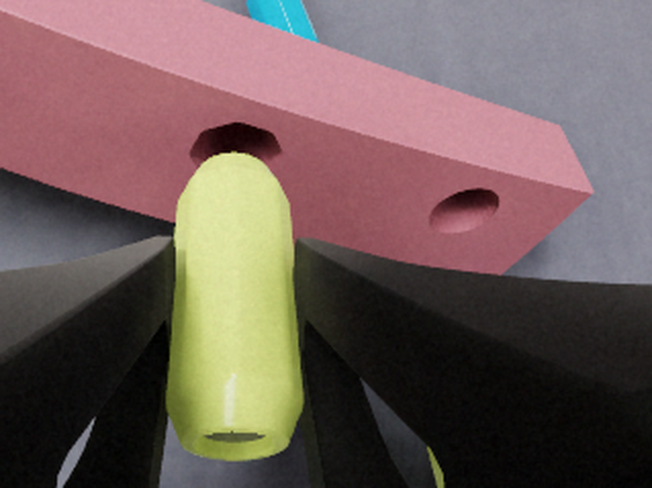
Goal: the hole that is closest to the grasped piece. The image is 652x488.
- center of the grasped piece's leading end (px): (233, 178)
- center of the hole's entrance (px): (236, 154)
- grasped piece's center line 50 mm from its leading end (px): (234, 436)
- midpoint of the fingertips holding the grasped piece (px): (234, 276)
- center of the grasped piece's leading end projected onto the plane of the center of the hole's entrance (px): (233, 118)

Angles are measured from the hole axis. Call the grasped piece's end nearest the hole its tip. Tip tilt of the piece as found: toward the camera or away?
As found, the tip is tilted 6° away from the camera.

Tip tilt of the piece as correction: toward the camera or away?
As correction, the tip should be tilted 6° toward the camera.

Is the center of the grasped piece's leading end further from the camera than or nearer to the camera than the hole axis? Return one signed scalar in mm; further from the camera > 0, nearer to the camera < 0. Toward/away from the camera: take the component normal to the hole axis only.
-11.0

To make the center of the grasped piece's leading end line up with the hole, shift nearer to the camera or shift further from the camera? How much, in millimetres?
further, 11.0 mm
